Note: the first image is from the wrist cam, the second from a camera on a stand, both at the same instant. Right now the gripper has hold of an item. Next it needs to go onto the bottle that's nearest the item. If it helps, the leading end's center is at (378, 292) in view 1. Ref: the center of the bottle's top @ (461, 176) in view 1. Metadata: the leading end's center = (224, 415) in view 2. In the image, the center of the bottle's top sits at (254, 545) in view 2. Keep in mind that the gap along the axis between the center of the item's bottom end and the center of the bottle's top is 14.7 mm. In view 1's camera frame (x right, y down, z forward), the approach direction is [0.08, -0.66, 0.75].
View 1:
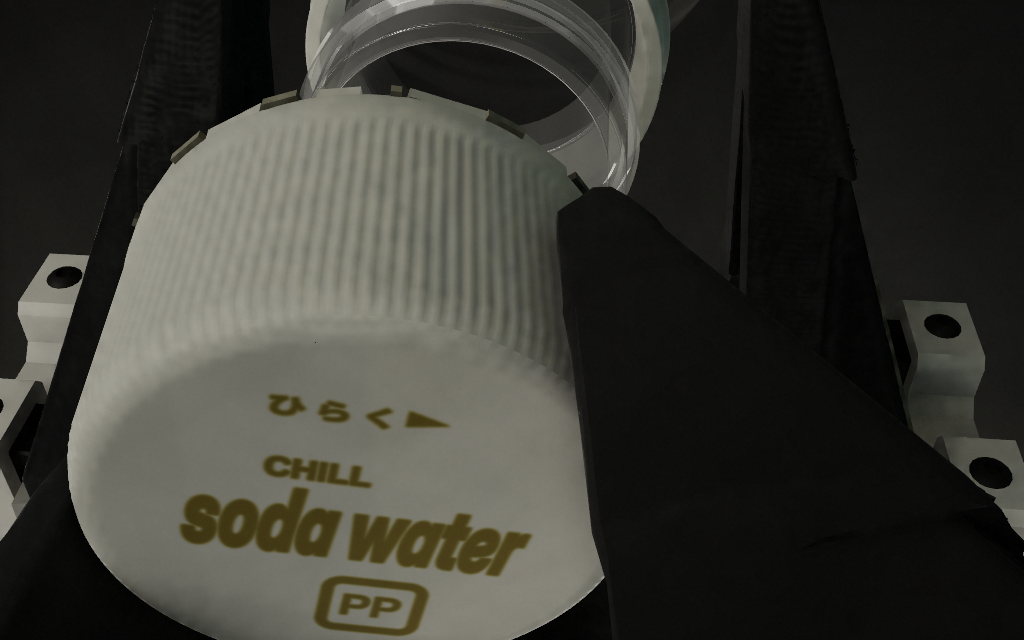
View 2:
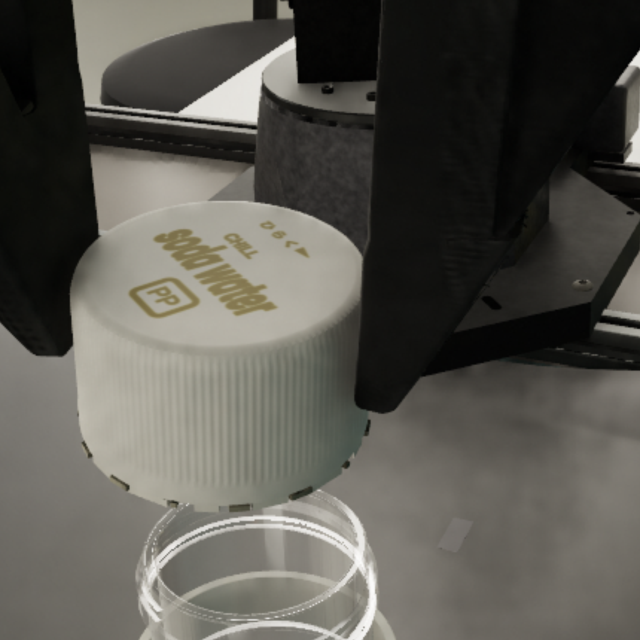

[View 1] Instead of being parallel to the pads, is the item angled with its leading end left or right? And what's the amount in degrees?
0°
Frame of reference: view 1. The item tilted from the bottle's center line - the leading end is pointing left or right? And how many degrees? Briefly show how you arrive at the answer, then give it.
Leading end at (378, 292)
10 mm back along its center line: (369, 407)
If it were straight, that would be at (348, 404)
The difference has a component of 21.0 px right
At about 17.63 px/mm, that's 21.0 / 17.63 = 1.2 mm
Its back end leans asin(1.2 / 10) = 7° that way, so its leading end points left
Answer: Left, 7°
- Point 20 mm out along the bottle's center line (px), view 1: (424, 360)
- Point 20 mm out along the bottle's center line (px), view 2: (239, 387)
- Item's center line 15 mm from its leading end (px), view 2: (221, 296)
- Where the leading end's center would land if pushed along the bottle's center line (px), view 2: (235, 528)
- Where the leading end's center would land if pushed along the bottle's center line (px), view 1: (411, 166)
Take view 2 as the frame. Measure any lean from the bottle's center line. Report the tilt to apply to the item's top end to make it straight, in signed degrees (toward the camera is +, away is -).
-6°
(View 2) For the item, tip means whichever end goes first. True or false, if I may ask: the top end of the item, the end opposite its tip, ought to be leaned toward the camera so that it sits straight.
False
